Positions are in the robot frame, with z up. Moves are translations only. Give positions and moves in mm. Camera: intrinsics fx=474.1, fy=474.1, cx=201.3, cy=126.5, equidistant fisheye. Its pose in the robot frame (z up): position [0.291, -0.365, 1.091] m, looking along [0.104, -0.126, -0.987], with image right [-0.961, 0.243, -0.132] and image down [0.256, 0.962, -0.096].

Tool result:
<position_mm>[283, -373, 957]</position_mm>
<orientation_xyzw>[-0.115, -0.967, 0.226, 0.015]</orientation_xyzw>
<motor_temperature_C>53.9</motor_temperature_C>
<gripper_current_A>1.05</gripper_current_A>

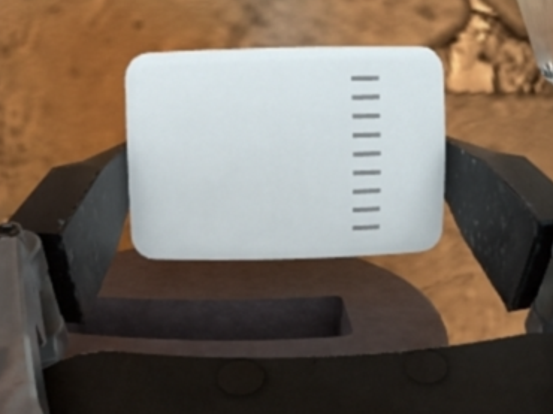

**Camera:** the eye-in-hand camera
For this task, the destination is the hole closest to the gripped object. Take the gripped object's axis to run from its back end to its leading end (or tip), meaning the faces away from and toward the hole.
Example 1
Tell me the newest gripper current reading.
1.05 A

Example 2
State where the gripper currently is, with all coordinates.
[283, -373, 957]
